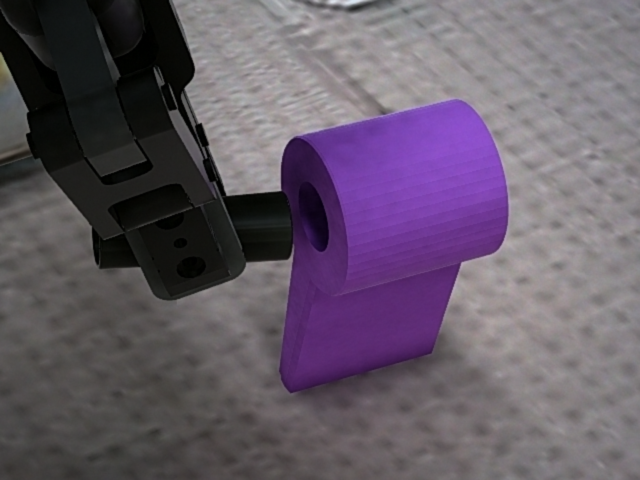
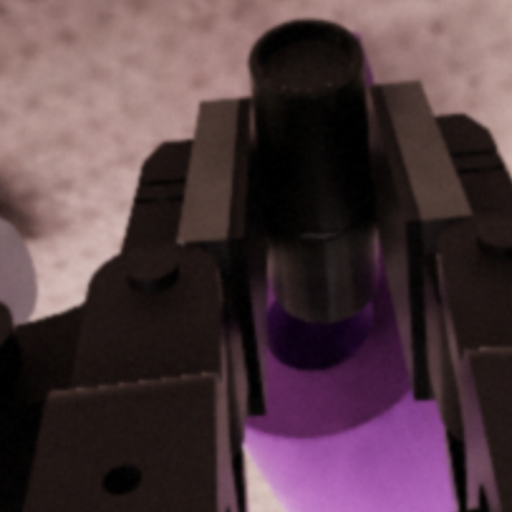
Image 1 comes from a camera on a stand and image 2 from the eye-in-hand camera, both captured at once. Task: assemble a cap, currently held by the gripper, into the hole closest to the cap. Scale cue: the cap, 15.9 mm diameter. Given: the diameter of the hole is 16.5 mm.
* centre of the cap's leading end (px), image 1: (285, 225)
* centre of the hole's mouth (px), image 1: (313, 216)
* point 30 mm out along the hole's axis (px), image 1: (191, 247)
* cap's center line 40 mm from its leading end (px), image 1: (112, 238)
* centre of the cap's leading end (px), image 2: (324, 277)
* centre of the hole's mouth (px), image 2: (317, 320)
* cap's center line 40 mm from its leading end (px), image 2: (307, 78)
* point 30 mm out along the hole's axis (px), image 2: (257, 190)
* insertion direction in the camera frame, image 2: [0.29, 0.70, 0.66]
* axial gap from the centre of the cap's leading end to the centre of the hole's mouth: 5.6 mm
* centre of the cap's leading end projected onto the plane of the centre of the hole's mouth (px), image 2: (333, 299)
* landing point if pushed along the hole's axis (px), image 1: (307, 219)

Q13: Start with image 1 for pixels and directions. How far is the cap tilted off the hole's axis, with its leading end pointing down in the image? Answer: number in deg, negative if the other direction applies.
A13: 10

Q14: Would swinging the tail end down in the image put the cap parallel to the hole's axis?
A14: yes

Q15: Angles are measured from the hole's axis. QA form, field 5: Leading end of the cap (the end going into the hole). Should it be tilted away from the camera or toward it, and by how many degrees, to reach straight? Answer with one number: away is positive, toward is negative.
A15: 7°

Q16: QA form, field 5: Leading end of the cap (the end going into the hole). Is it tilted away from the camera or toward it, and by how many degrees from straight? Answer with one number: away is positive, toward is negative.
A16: -7°

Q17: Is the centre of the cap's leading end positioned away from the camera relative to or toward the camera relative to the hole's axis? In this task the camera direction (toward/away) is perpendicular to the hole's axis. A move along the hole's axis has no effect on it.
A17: away

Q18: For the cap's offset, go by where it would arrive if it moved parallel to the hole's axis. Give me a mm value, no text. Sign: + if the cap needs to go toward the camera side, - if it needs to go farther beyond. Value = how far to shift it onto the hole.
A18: 4.1

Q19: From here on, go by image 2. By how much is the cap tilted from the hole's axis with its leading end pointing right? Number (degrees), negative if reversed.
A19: -11
